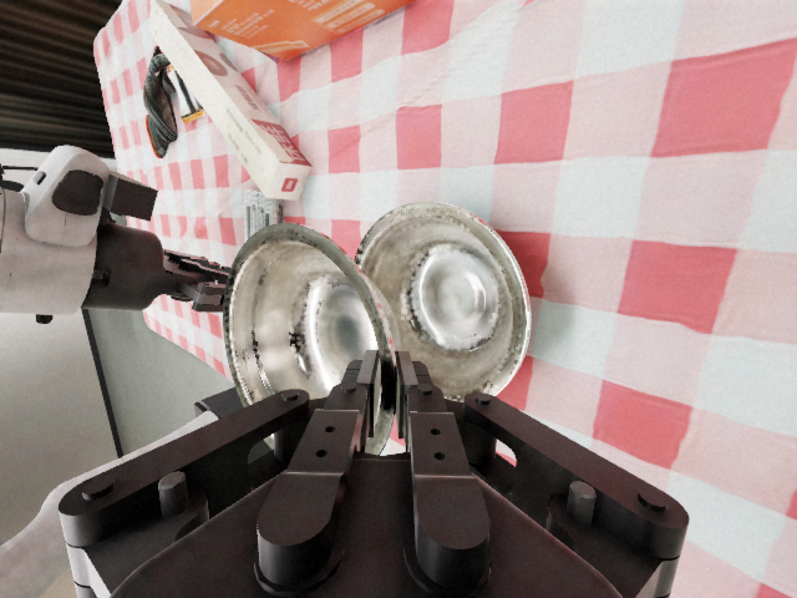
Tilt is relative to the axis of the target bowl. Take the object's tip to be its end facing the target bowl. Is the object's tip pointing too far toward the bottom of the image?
Yes

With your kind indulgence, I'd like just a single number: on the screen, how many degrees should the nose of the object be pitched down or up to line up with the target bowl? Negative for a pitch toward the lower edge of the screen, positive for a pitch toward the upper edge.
+2°

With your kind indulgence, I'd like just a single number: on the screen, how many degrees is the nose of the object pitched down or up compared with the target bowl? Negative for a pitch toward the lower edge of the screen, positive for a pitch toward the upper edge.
-2°

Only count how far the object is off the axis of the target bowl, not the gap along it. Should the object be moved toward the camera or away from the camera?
toward the camera

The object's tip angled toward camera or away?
away
